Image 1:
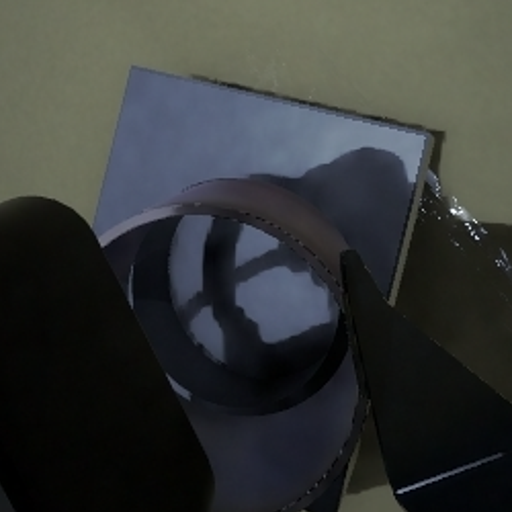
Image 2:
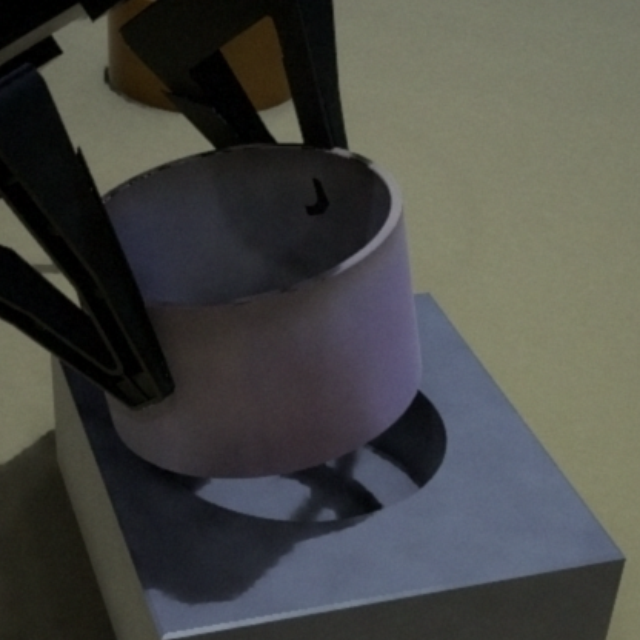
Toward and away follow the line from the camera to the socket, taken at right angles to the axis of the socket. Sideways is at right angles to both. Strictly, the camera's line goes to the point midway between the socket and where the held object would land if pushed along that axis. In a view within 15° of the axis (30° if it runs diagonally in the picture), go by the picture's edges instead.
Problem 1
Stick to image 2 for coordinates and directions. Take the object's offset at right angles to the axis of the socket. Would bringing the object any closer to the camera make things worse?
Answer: Yes

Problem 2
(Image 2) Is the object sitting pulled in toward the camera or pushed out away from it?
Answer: Pulled in toward the camera, 7 mm.

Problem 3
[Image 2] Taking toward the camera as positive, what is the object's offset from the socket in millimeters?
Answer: 7 mm

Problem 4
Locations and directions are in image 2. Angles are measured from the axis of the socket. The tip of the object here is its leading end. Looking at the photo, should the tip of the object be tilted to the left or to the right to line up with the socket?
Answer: To the left.

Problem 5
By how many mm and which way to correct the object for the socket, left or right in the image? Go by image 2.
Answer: 9 mm right

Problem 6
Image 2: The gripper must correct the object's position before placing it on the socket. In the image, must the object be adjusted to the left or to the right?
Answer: To the right
